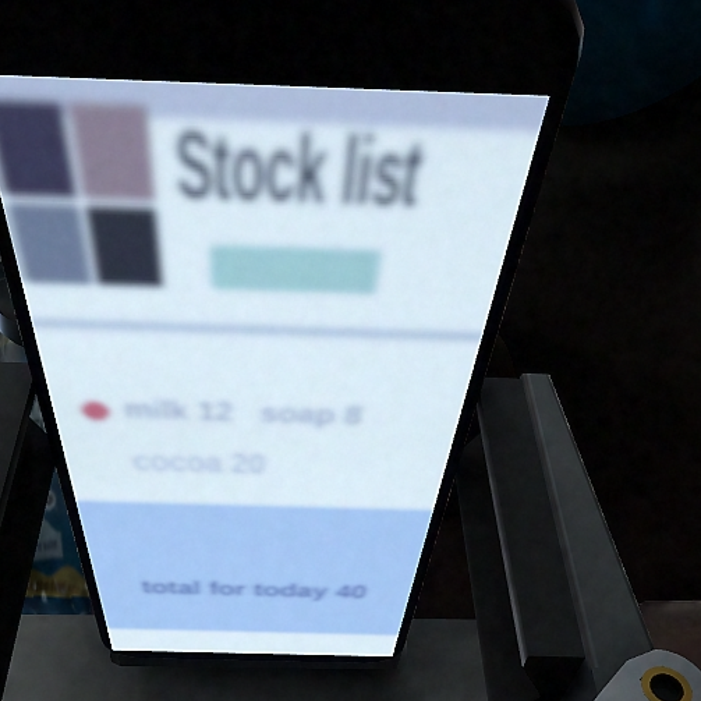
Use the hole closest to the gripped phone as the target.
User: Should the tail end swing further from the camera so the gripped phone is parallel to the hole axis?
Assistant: No
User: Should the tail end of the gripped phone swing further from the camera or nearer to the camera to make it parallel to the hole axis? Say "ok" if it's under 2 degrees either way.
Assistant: Nearer
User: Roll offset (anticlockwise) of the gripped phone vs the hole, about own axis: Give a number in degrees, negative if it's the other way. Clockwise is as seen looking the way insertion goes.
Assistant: -1
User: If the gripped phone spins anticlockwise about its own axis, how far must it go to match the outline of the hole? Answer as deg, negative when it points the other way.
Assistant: 1
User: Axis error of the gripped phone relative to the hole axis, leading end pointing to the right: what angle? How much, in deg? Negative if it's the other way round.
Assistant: 0
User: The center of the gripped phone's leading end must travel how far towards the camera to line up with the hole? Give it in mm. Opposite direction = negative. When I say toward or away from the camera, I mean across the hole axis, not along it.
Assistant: -1.6
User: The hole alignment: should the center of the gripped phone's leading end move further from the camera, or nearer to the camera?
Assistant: Further
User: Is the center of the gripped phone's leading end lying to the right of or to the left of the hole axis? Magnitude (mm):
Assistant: Left, 1.6 mm
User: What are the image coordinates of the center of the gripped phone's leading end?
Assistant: (253, 648)
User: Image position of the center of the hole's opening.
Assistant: (259, 648)
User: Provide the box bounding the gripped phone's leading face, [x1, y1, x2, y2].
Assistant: [118, 631, 386, 666]
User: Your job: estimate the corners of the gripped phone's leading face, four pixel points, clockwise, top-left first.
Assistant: (122, 631), (384, 637), (386, 666), (118, 660)
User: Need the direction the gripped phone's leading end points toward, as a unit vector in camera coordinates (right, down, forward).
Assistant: [-0.03, 0.59, 0.81]
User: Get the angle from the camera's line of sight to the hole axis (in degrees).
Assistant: 25 degrees
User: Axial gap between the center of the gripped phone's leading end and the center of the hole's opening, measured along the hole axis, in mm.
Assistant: 3.3 mm
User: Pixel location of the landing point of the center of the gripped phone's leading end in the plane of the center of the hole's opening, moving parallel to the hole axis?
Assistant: (253, 654)
